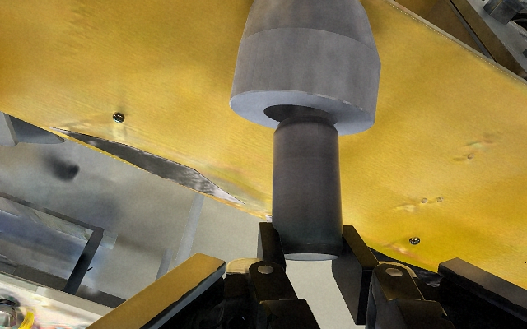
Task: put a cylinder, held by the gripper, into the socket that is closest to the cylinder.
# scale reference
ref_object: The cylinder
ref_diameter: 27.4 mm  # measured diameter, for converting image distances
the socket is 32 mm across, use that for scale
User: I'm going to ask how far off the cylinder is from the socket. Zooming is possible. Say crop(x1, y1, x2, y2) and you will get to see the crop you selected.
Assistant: crop(210, 40, 440, 270)
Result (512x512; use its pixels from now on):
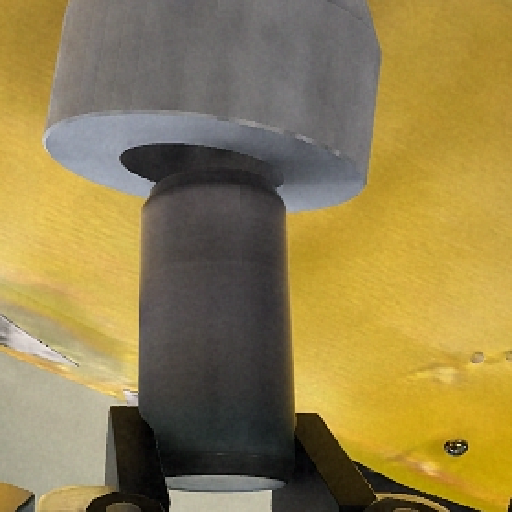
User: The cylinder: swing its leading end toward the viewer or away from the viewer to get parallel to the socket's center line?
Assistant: toward
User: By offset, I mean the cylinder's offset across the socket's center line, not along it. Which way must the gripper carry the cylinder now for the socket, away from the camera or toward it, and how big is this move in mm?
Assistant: Away from the camera, 2.4 mm.
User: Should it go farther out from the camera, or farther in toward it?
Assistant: Farther out from the camera, 2.4 mm.
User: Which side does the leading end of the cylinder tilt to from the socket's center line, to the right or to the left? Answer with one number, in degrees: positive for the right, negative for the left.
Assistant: -8
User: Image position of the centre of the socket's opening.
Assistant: (201, 170)
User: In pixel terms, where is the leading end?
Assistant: (212, 194)
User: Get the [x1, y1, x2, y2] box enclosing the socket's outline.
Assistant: [120, 143, 284, 194]
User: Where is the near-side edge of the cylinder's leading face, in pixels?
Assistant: (215, 165)
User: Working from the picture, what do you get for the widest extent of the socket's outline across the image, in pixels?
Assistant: 166
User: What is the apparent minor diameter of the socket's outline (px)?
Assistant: 46
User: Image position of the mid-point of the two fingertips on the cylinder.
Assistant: (209, 450)
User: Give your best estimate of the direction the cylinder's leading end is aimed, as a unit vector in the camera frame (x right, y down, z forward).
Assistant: [0.02, -0.94, 0.33]
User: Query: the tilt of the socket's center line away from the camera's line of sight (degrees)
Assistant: 74
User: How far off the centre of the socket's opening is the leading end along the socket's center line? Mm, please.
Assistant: 5.0 mm
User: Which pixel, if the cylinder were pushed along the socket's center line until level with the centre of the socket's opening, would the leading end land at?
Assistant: (216, 169)
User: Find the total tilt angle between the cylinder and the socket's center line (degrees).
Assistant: 13
